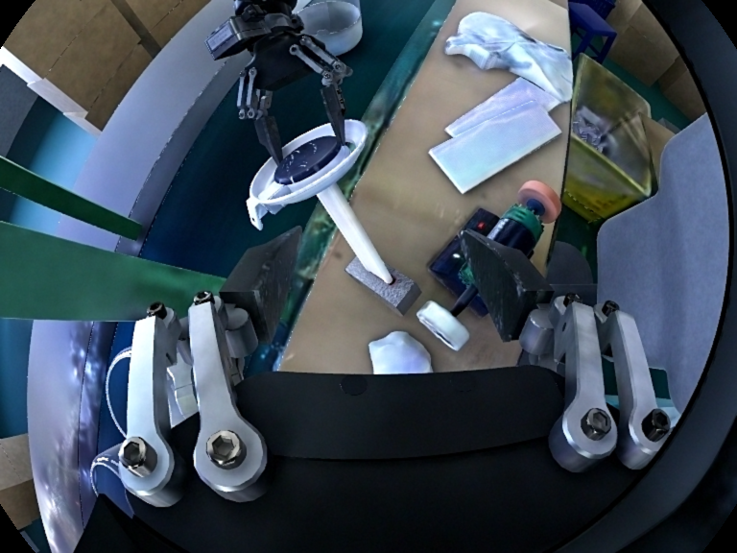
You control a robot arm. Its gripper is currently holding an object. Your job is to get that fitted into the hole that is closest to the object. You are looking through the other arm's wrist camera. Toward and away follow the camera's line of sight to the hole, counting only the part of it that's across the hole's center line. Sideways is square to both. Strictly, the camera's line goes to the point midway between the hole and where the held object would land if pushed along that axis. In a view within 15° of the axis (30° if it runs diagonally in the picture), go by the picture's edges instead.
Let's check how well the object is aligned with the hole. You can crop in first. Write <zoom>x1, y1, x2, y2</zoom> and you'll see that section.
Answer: <zoom>300, 180, 440, 320</zoom>
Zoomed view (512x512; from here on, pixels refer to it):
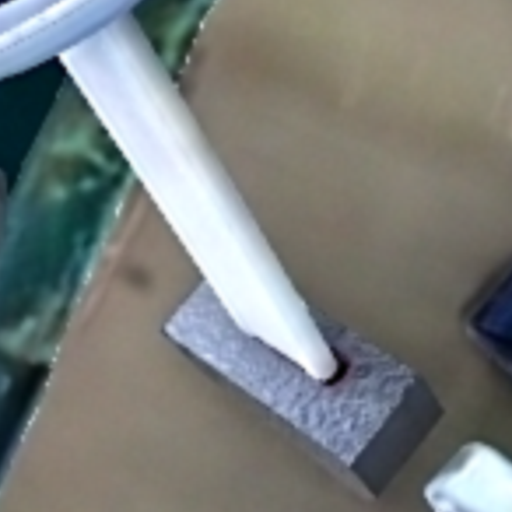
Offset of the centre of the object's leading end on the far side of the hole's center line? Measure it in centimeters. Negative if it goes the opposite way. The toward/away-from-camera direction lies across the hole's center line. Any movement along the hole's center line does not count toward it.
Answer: -0.17
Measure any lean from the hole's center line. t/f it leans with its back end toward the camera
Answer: false
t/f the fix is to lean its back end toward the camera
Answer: true
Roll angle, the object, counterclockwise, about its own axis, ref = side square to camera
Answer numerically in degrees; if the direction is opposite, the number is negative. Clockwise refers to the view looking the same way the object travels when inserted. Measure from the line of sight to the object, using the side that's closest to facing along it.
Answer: +19
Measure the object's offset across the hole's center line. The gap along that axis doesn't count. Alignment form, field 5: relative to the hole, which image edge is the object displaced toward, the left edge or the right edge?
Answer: Left edge
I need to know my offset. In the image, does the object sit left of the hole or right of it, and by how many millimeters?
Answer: Left of it, 2.4 mm
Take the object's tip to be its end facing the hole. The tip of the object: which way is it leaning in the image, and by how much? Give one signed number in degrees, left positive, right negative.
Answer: 5°
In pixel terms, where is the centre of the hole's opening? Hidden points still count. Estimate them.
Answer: (292, 341)
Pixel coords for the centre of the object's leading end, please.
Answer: (286, 344)
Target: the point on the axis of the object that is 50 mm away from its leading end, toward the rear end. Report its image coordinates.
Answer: (235, 262)
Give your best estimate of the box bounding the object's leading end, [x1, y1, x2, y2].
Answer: [240, 311, 336, 380]
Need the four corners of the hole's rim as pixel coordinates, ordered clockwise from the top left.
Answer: (255, 297), (355, 361), (333, 390), (233, 323)
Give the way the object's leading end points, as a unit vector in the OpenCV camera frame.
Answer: [0.38, 0.57, 0.73]
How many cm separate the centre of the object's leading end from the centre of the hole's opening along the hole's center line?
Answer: 0.34 cm
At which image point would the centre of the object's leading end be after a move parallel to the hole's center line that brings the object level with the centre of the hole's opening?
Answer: (290, 348)
